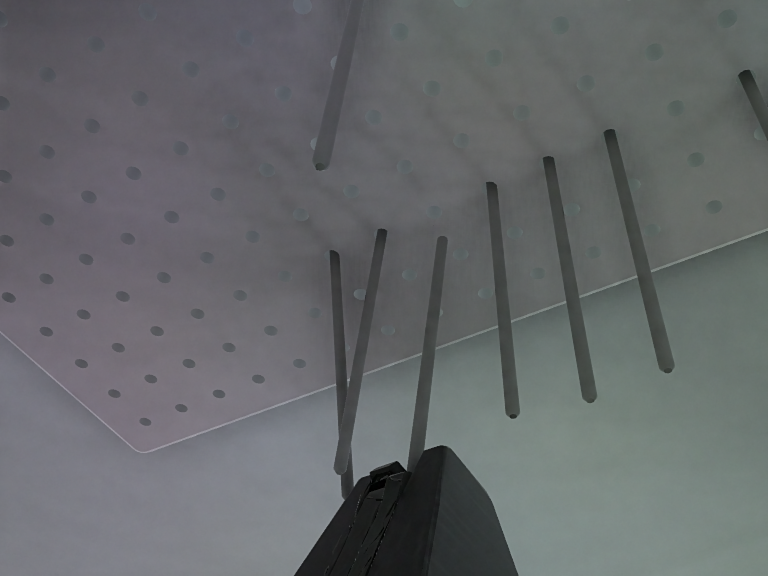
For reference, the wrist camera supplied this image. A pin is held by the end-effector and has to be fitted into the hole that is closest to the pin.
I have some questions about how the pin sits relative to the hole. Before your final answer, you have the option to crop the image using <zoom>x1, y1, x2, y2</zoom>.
<zoom>330, 140, 560, 370</zoom>
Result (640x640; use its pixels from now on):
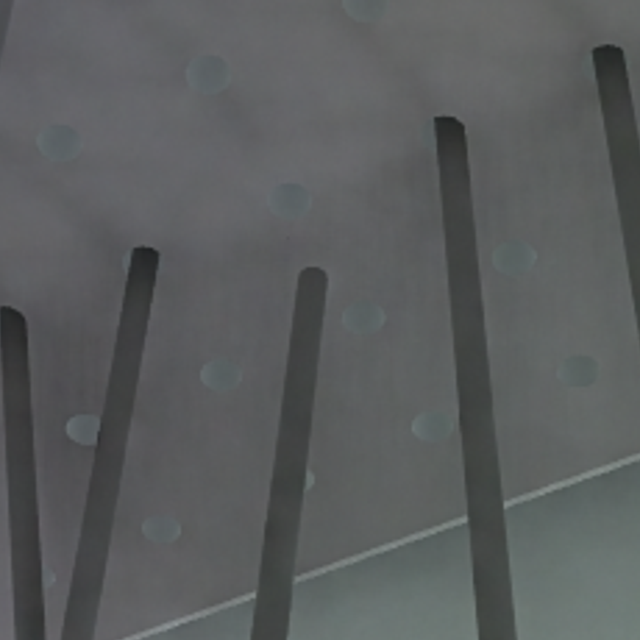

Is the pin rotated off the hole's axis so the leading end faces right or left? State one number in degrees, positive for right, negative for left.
3

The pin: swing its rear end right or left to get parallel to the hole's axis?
right

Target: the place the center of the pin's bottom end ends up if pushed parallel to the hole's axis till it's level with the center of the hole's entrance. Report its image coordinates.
(315, 201)

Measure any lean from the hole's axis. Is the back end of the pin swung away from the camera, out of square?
No

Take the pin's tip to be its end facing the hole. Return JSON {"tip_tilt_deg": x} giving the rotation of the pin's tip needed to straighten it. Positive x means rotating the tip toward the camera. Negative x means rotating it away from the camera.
{"tip_tilt_deg": 4}

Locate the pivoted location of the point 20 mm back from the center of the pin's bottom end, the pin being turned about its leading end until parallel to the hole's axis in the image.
(306, 521)

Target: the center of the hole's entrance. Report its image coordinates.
(289, 201)

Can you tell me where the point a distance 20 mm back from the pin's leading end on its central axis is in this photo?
(286, 498)

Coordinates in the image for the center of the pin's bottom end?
(313, 273)
